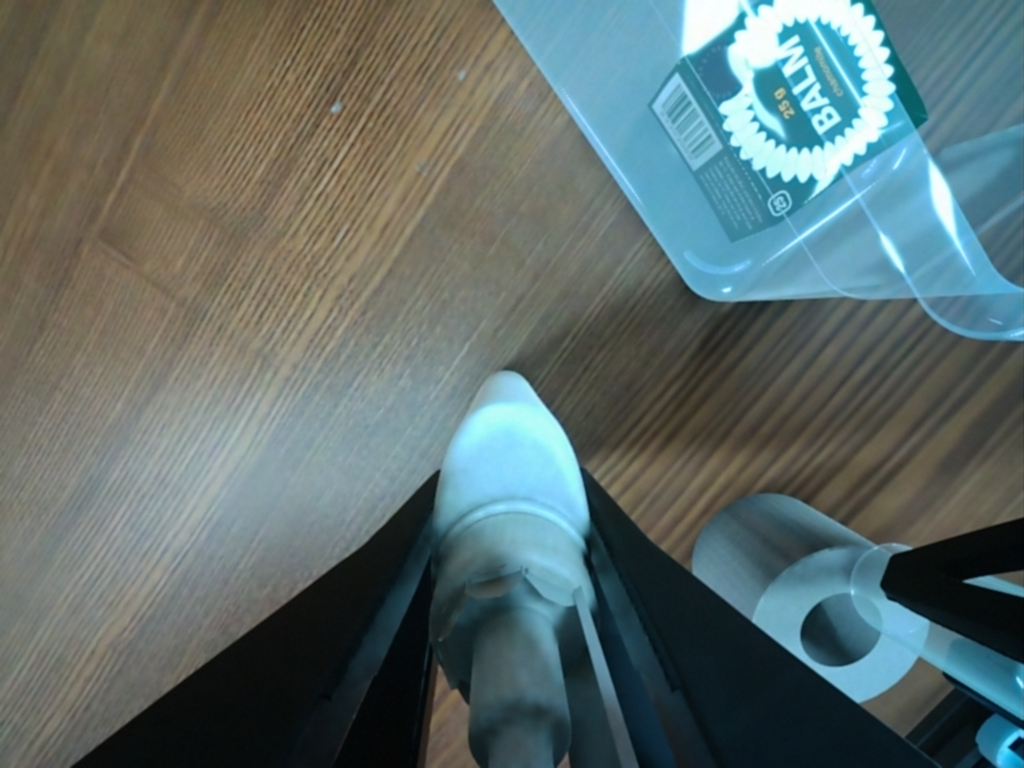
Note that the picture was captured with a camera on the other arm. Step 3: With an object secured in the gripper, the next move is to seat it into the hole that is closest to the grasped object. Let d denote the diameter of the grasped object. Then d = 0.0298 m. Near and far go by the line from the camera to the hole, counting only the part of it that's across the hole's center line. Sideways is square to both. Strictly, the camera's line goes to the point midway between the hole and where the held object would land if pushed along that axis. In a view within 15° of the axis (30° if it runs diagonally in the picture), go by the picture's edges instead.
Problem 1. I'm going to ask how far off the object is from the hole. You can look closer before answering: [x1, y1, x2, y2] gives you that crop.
[730, 450, 1020, 740]
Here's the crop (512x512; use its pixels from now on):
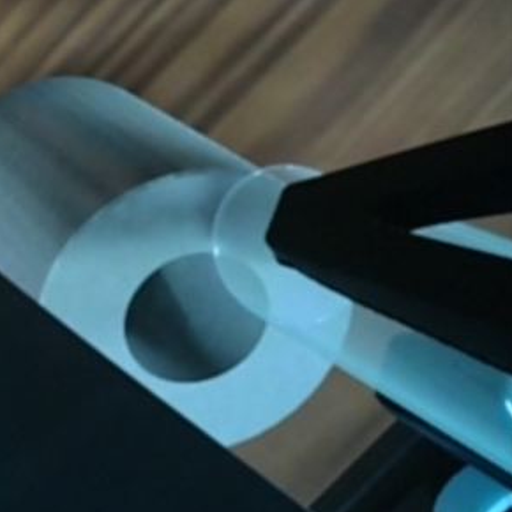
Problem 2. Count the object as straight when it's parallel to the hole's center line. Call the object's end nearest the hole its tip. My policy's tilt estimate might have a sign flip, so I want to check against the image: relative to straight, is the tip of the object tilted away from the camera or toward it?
The tip is tilted away from the camera.
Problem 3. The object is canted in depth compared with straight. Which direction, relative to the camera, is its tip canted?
Away from the camera
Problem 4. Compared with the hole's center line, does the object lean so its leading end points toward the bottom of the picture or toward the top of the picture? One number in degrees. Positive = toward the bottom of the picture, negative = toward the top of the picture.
8.3
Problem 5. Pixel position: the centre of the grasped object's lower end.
(289, 244)
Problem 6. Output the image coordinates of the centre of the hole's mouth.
(196, 318)
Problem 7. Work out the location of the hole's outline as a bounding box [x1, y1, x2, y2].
[123, 252, 269, 383]
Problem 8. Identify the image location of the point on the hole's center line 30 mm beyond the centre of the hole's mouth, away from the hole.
(364, 468)
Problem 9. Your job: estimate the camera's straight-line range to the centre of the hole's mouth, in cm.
20.3 cm
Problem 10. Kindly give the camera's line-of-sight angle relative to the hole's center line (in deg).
54.4
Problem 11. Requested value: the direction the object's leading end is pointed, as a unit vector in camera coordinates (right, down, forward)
[0.01, 0.06, 1.00]
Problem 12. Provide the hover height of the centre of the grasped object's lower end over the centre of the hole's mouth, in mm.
8.6
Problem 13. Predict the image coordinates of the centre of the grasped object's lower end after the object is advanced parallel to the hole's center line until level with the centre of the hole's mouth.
(245, 214)
